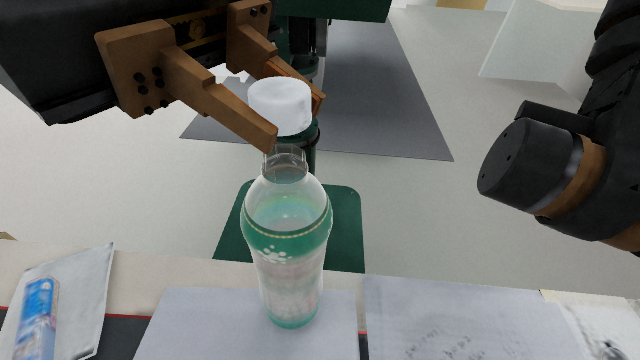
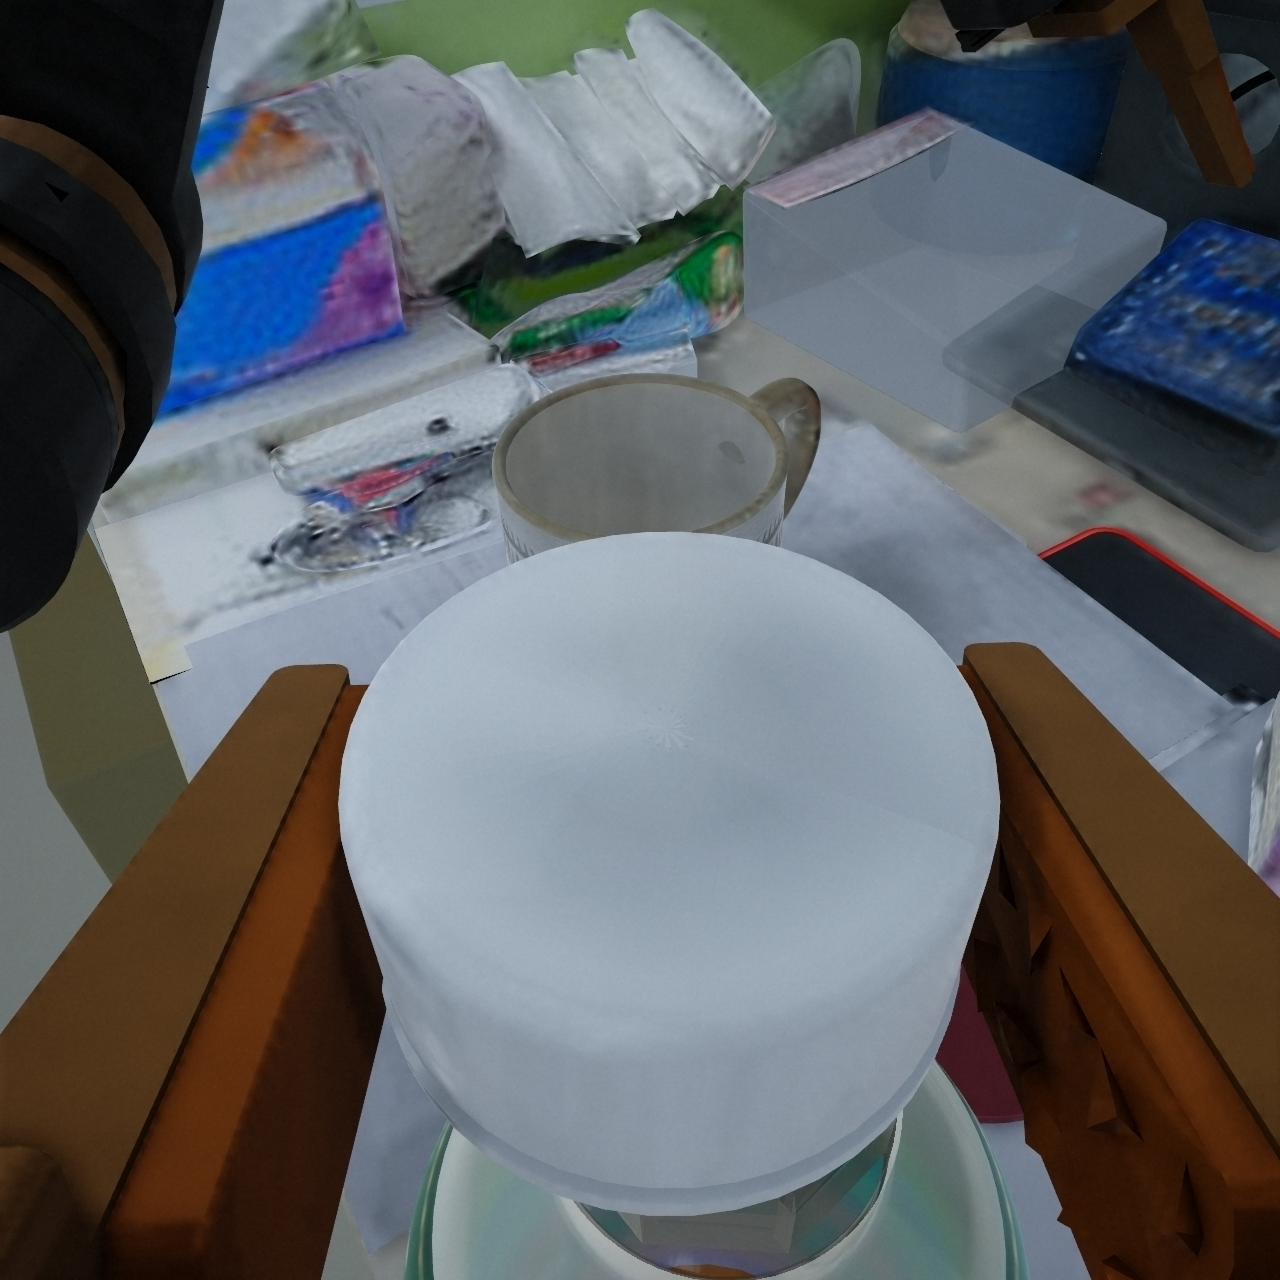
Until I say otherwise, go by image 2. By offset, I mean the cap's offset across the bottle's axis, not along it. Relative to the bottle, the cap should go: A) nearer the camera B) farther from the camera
B

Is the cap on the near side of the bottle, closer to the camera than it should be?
Yes

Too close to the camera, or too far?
Too close.

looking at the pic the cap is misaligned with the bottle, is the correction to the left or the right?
to the right
